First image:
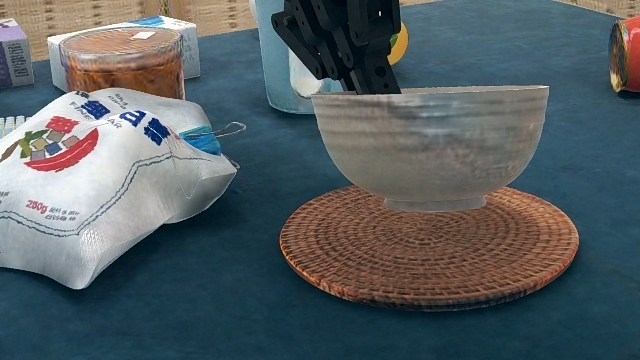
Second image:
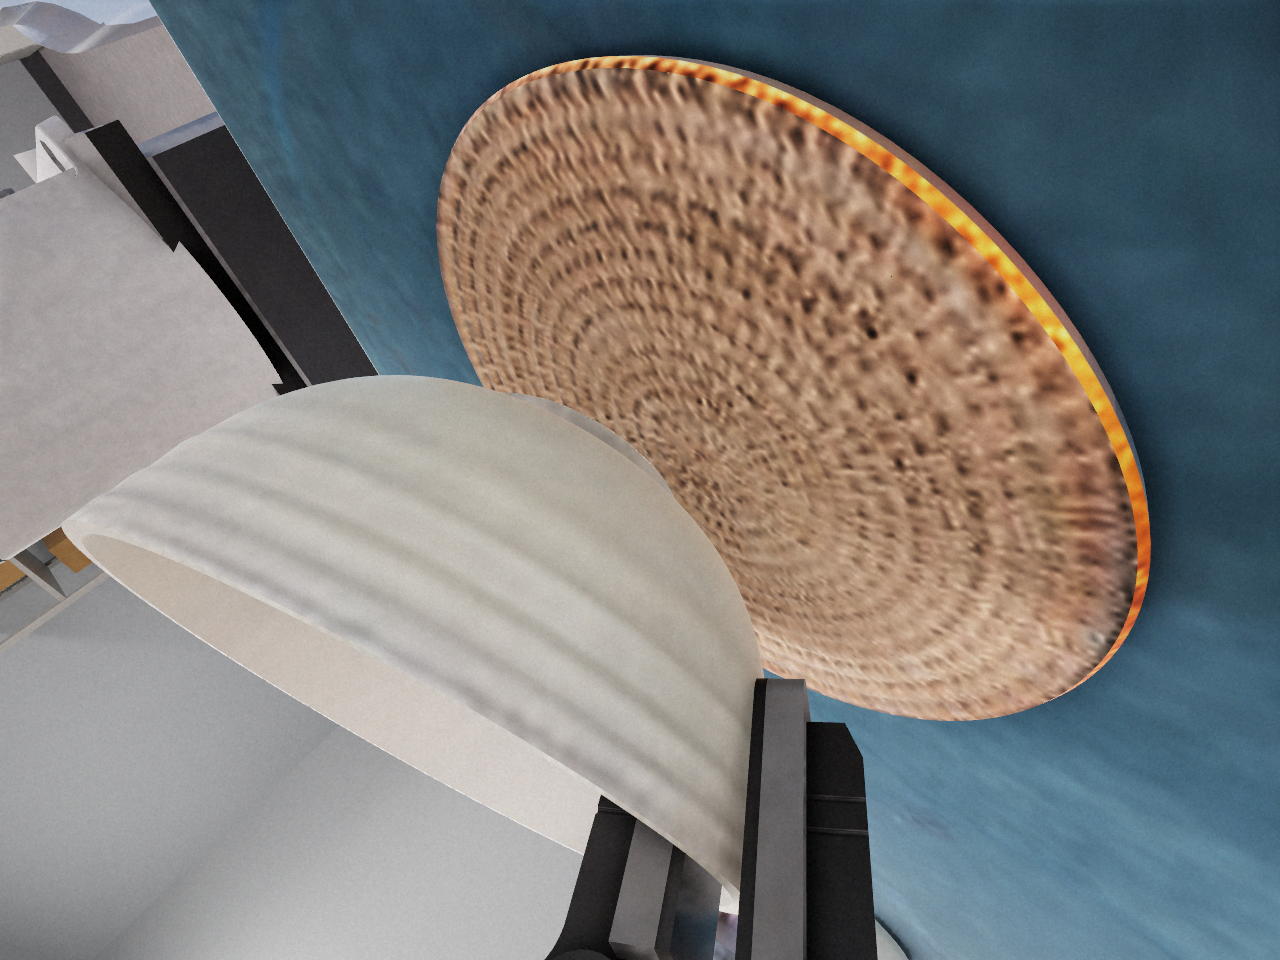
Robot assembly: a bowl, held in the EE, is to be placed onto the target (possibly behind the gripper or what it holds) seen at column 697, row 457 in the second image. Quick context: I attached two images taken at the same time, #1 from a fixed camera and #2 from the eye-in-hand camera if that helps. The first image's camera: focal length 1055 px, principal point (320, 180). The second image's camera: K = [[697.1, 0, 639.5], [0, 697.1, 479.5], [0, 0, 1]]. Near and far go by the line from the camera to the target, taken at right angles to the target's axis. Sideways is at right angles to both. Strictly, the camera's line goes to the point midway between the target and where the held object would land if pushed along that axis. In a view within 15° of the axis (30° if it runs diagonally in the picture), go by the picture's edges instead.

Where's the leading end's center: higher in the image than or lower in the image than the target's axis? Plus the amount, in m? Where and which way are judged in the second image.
higher, 0.015 m
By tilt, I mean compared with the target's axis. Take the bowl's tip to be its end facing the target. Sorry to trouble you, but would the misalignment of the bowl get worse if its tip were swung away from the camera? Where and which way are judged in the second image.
Yes
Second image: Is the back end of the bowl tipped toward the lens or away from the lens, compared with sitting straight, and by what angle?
Toward the lens, 4.8°
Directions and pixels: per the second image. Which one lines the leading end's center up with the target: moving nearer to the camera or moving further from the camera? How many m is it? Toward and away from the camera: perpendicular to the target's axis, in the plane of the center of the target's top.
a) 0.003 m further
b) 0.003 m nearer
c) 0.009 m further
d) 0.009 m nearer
d
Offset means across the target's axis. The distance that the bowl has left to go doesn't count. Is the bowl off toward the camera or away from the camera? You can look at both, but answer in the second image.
away from the camera
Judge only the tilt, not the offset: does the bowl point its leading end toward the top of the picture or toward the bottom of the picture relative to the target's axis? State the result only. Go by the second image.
up
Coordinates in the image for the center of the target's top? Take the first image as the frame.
(424, 230)
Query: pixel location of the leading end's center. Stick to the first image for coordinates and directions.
(434, 205)
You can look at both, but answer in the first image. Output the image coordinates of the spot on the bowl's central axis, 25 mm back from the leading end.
(433, 155)
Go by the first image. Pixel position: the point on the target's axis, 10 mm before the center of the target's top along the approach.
(424, 212)
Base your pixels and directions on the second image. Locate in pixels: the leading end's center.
(569, 480)
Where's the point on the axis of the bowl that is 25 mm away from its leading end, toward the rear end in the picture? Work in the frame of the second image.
(507, 579)
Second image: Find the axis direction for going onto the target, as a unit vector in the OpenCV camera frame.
[0.63, -0.63, 0.46]
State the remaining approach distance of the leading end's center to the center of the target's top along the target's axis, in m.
0.021 m
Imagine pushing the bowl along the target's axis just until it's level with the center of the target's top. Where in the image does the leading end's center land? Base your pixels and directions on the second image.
(633, 421)
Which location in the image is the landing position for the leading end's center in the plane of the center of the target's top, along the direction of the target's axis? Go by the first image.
(434, 243)
